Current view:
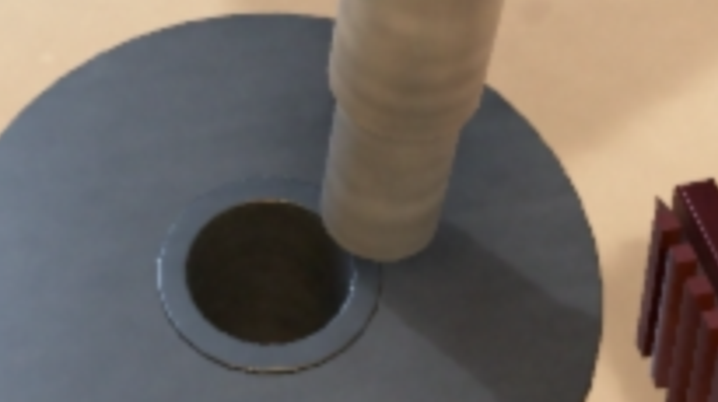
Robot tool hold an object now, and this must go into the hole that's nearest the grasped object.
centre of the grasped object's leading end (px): (378, 217)
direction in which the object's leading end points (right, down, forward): [-0.03, 0.65, 0.76]
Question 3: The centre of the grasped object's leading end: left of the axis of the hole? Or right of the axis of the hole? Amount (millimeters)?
right, 8.9 mm
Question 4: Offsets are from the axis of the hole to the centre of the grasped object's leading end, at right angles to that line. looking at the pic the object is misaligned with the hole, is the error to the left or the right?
to the right
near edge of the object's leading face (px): (377, 267)
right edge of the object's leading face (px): (438, 223)
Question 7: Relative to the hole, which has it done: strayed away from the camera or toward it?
away
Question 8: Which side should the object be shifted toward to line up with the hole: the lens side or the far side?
the lens side
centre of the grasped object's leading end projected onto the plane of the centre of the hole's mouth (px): (377, 226)
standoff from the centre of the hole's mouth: 1.5 mm
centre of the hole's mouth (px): (269, 270)
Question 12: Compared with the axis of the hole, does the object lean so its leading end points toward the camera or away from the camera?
toward
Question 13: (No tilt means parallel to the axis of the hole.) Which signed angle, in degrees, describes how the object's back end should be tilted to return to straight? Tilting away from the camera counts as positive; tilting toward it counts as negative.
-3°
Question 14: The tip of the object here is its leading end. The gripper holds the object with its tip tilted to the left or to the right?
The tip is tilted to the left.
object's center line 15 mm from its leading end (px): (399, 109)
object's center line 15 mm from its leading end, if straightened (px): (386, 117)
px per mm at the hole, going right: 12.0
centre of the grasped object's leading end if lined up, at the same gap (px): (269, 261)
